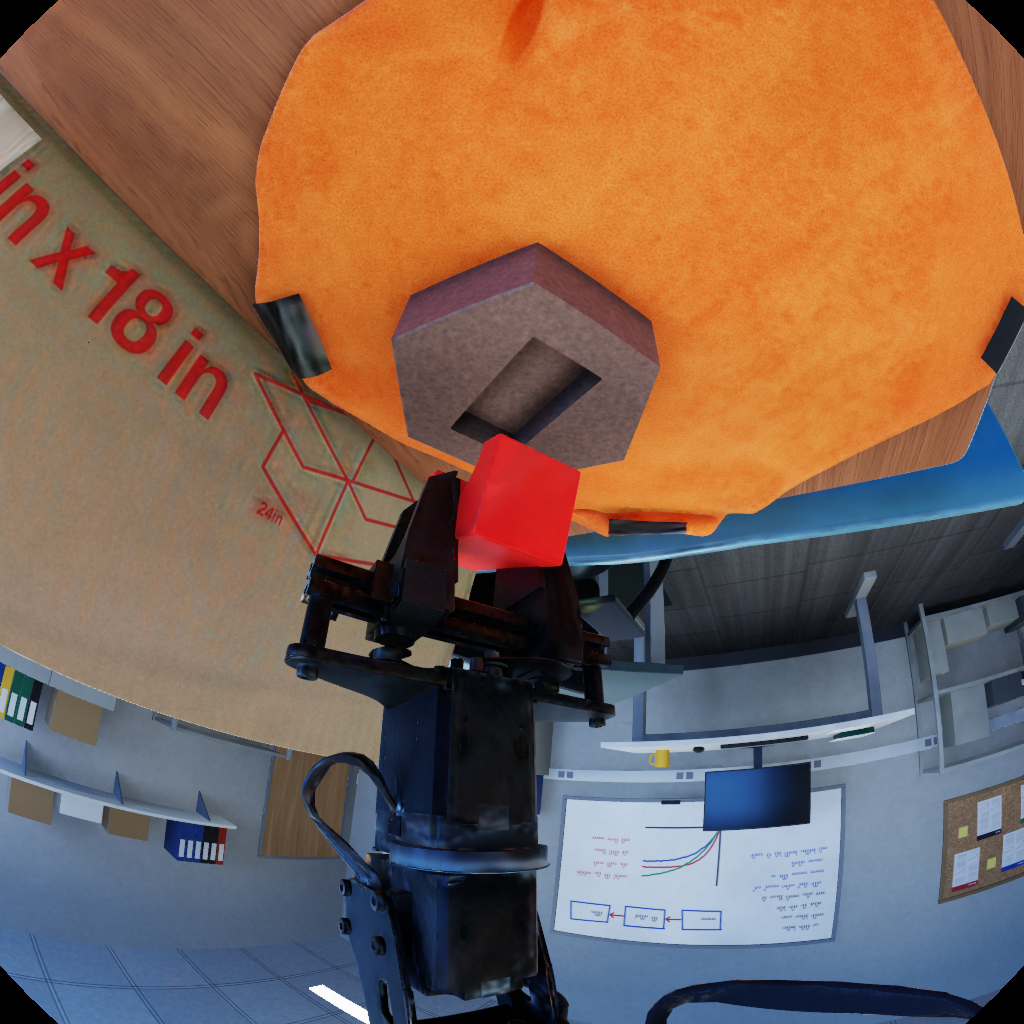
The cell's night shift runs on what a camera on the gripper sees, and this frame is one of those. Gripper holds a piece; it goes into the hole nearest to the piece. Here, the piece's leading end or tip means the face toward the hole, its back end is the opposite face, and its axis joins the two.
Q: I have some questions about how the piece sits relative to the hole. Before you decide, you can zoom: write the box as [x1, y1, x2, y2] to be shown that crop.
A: [340, 270, 710, 640]
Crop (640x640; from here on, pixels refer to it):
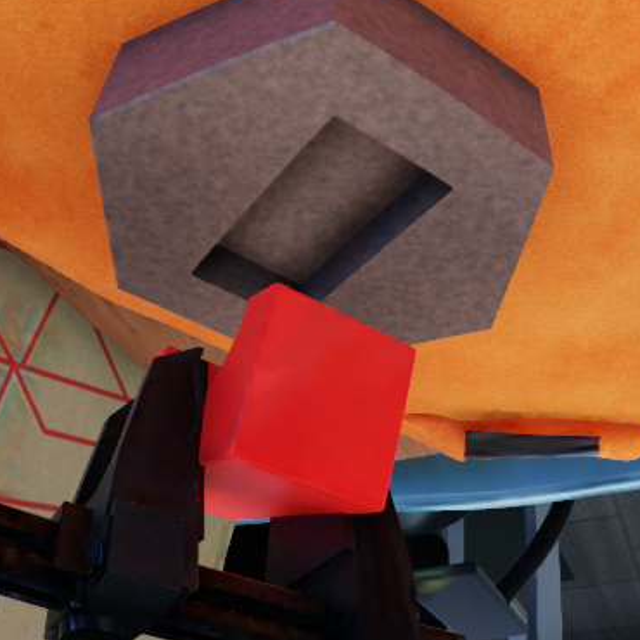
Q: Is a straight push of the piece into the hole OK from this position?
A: Not yet. Tilt the piece's back end 7° right and 15° closer to the camera, pivoting on its leading end. Shift the piece 6 mm right and 2 mm closer to the camera. Then guide it straight in.
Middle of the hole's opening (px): (311, 232)
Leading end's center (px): (269, 350)
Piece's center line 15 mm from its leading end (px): (249, 423)
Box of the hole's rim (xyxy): [189, 114, 454, 323]
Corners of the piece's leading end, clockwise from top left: (150, 353), (277, 279), (419, 348), (263, 399)
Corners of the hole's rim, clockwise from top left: (334, 114), (454, 188), (295, 323), (189, 274)
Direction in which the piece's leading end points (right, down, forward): [0.23, -0.93, 0.28]
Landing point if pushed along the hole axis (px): (285, 235)
